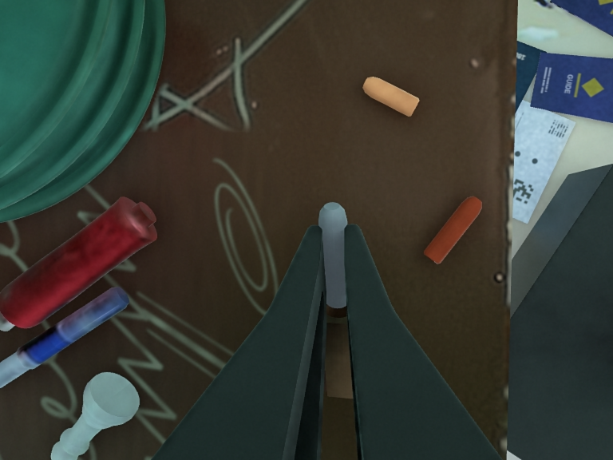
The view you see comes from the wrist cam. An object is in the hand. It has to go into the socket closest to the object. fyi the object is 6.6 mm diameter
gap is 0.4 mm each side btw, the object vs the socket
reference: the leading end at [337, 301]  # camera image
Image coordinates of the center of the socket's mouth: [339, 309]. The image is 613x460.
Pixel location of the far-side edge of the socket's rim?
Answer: [338, 300]

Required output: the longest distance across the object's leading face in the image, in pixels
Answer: 26 px

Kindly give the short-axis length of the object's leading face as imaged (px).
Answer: 17 px

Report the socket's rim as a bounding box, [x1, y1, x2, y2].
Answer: [324, 300, 353, 317]

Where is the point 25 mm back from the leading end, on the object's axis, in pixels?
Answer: [332, 217]

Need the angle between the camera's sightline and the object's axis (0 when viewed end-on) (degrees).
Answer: 50°

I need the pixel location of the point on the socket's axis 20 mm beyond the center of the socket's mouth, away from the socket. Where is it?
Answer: [335, 240]

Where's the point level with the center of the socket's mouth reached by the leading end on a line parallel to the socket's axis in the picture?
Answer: [338, 308]

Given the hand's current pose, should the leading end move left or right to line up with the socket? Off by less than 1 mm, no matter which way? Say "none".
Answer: none

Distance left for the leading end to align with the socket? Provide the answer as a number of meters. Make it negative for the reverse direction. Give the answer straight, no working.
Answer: -0.0002

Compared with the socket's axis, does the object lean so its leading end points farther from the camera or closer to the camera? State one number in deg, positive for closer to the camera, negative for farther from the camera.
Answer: -6

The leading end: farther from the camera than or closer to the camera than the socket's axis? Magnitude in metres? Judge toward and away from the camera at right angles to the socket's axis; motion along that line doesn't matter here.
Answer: Farther, 0.0002 m

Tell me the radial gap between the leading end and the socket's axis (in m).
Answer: 0.0003 m
